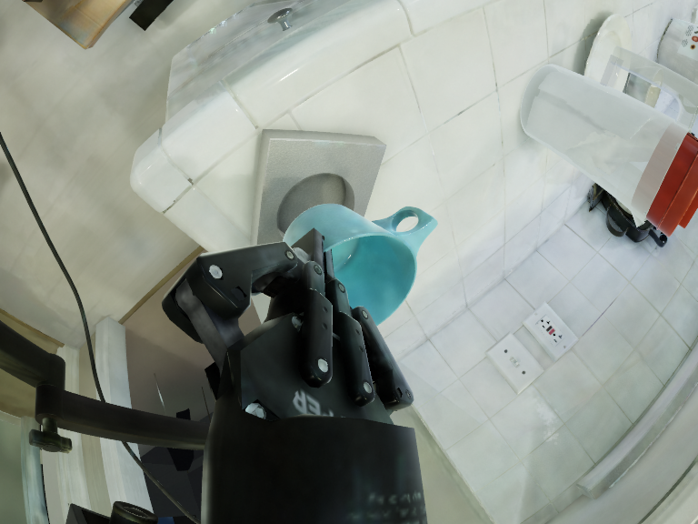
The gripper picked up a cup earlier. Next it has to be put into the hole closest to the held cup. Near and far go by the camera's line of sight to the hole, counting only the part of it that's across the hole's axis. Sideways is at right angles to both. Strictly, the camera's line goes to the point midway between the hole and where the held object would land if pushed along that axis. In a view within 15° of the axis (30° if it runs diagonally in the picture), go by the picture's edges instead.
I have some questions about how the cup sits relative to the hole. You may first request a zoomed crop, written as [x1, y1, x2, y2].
[190, 130, 400, 340]
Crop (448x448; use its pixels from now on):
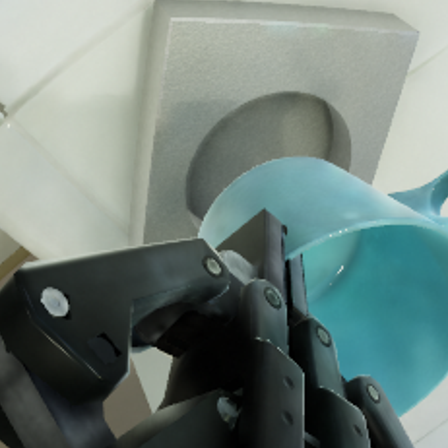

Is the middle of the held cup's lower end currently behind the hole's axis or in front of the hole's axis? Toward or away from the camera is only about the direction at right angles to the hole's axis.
In front

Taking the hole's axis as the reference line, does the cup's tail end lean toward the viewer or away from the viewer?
Toward

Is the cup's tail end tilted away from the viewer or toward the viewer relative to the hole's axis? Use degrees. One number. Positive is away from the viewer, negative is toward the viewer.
-4.9

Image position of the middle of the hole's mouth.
(272, 176)

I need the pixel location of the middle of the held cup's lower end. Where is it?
(280, 235)

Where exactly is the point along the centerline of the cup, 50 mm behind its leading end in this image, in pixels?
(337, 319)

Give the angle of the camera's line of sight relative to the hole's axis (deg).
41.2 degrees

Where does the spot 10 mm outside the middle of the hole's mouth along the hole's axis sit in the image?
(282, 189)

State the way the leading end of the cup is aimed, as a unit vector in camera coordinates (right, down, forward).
[-0.43, -0.59, 0.69]

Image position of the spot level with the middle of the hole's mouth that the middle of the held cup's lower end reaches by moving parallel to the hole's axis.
(244, 182)

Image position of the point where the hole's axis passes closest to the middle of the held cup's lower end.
(310, 228)

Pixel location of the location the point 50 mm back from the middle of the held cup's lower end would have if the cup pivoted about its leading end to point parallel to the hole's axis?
(342, 325)
